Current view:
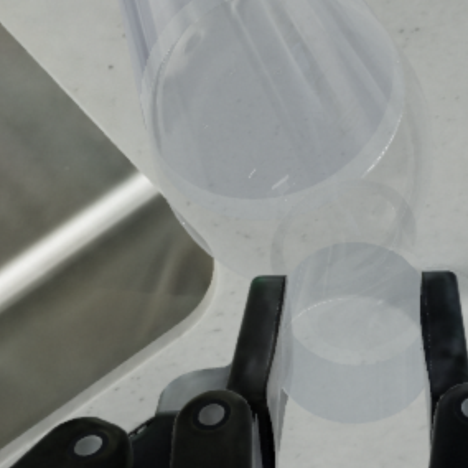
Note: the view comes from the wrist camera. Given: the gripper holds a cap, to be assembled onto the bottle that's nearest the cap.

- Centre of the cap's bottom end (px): (355, 305)
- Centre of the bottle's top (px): (346, 248)
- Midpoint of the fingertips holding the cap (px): (354, 307)
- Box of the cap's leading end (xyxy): [282, 242, 428, 365]
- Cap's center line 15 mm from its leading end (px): (352, 353)
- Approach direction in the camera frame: [-0.30, -0.40, 0.87]
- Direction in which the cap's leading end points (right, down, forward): [0.02, -0.35, 0.94]
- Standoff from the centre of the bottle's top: 17 mm
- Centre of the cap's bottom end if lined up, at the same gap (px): (369, 297)
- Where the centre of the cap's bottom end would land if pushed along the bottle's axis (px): (333, 255)
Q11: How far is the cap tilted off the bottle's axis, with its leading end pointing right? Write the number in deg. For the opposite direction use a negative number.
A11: 16.1
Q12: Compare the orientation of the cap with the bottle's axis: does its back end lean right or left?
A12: Left
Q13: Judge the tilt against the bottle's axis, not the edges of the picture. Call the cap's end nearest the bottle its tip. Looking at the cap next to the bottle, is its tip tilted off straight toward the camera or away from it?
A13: Its tip is tilted off away from the camera.
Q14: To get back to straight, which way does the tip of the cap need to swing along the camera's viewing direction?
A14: Toward the camera
